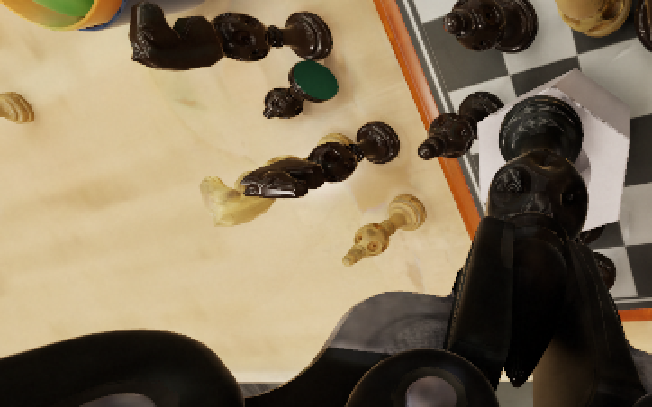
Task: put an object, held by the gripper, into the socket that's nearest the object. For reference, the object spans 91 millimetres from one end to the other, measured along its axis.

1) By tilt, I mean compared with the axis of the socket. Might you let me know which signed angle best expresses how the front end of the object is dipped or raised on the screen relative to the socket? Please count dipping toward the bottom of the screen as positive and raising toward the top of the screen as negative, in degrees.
-6°
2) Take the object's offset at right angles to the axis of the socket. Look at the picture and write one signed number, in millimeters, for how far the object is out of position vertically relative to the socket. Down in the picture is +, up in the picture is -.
-18 mm
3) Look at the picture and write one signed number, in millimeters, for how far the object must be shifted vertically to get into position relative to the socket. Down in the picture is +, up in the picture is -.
+18 mm
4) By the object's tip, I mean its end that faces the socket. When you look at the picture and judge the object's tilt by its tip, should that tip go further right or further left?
The tip should go further right.
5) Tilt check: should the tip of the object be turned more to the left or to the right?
right
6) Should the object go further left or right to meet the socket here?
right
